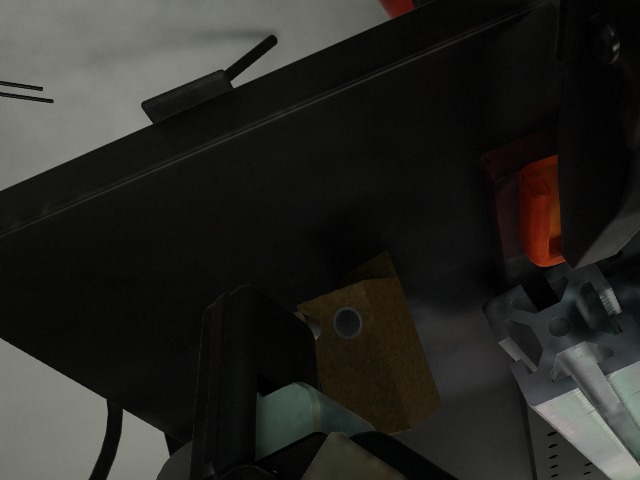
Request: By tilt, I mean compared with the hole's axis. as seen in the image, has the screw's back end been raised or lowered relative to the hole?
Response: it's been raised.
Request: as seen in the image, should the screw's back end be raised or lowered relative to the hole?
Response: it should be lowered.
